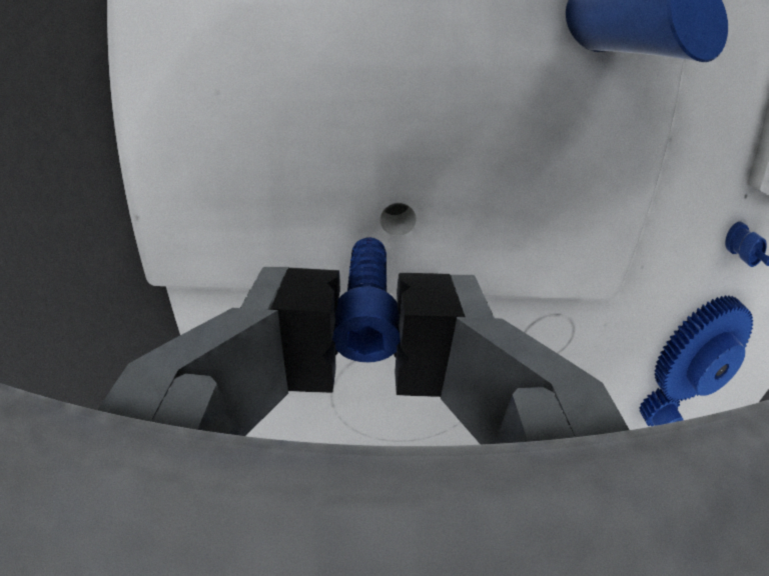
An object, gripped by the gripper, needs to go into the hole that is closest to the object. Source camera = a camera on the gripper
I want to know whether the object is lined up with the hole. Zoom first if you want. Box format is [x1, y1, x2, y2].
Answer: [250, 160, 460, 370]
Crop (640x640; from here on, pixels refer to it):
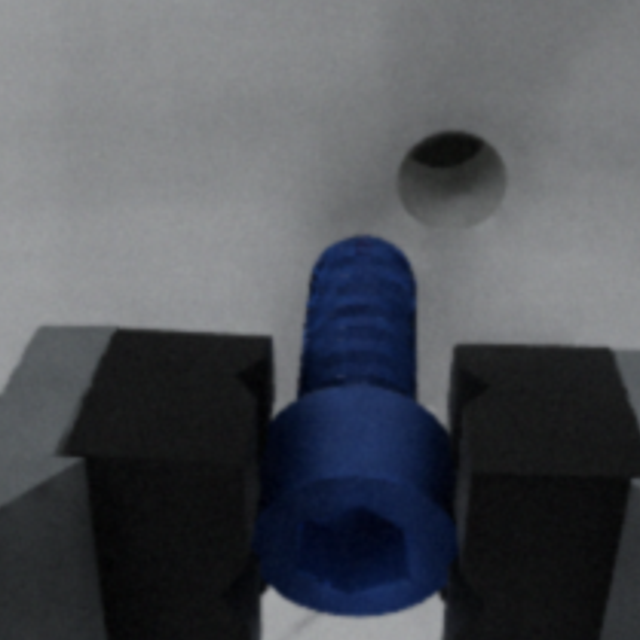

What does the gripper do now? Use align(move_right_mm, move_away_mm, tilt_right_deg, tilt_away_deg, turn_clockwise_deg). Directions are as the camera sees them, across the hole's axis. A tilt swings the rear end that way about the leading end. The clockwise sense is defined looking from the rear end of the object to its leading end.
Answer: align(7.7, -4.0, 2, -6, 0)

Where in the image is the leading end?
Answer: [363, 279]

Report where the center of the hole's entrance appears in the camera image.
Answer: [452, 183]

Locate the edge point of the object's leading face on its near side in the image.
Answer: [358, 235]

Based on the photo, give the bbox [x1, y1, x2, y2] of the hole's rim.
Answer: [398, 133, 505, 231]

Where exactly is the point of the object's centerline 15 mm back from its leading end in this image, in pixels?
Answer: [360, 404]

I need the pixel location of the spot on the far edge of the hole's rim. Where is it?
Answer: [455, 231]

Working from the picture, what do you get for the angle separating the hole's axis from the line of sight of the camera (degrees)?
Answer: 24

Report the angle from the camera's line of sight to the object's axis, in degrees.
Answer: 34

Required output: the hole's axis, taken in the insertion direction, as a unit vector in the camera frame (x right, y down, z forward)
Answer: [-0.03, -0.55, 0.84]

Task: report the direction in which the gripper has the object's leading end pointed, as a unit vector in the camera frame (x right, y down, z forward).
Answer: [-0.01, -0.64, 0.77]

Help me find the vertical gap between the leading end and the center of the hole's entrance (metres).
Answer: 0.0084

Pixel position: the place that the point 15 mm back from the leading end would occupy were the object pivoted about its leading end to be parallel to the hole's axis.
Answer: [363, 384]

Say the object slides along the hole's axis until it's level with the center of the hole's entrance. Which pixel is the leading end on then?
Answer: [363, 233]

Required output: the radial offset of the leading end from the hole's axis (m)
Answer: 0.0086
